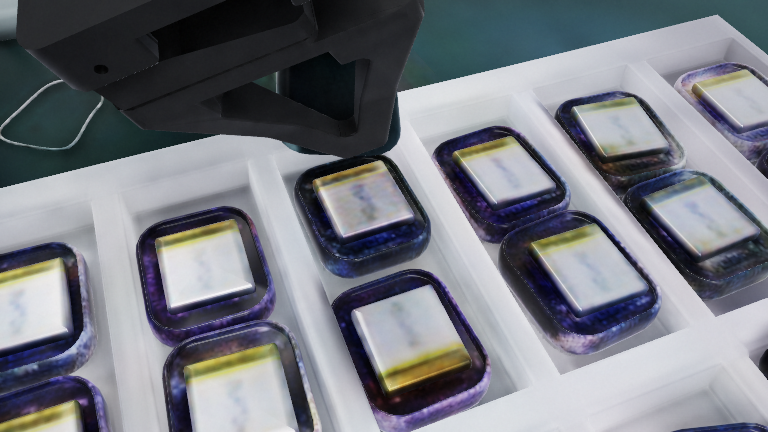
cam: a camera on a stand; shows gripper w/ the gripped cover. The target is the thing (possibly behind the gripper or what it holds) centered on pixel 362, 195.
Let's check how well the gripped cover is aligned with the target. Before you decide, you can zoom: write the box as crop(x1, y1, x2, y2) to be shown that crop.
crop(200, 20, 490, 310)
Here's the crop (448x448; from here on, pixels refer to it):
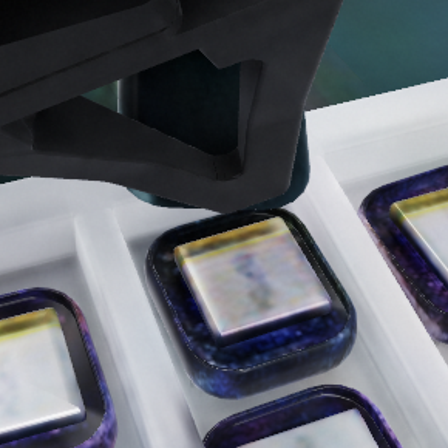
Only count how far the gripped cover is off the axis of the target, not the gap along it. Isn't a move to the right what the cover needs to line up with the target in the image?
Yes
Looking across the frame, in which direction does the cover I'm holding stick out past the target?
To the left.
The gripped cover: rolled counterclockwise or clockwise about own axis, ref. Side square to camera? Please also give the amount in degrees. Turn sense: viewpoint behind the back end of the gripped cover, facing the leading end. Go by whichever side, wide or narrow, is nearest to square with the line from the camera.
7° counterclockwise
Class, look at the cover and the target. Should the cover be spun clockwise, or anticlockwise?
anticlockwise
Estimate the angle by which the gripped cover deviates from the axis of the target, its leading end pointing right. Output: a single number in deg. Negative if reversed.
-6
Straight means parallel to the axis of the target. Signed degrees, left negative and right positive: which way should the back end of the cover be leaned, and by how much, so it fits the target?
-6°
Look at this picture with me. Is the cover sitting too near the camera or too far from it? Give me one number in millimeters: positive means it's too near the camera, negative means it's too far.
-13.5 mm
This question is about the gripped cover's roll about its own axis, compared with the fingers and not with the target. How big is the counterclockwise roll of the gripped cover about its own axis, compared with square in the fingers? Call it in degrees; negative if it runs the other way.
-8
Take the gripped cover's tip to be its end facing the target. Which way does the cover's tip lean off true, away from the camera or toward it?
Away
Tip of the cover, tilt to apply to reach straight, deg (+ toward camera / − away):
12°
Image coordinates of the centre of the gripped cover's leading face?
(212, 117)
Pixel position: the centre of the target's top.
(251, 271)
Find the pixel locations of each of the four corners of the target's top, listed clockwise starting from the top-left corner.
(171, 244), (281, 212), (334, 299), (217, 336)
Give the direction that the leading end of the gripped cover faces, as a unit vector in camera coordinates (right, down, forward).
[-0.12, 0.50, 0.86]
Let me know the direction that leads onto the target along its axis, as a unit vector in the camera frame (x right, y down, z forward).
[-0.01, 0.67, 0.74]
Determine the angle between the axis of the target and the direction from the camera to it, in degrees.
44
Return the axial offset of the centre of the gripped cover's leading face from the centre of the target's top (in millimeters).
32.2
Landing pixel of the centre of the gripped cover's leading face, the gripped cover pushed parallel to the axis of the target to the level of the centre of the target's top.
(218, 229)
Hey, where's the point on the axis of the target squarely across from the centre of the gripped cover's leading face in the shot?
(248, 158)
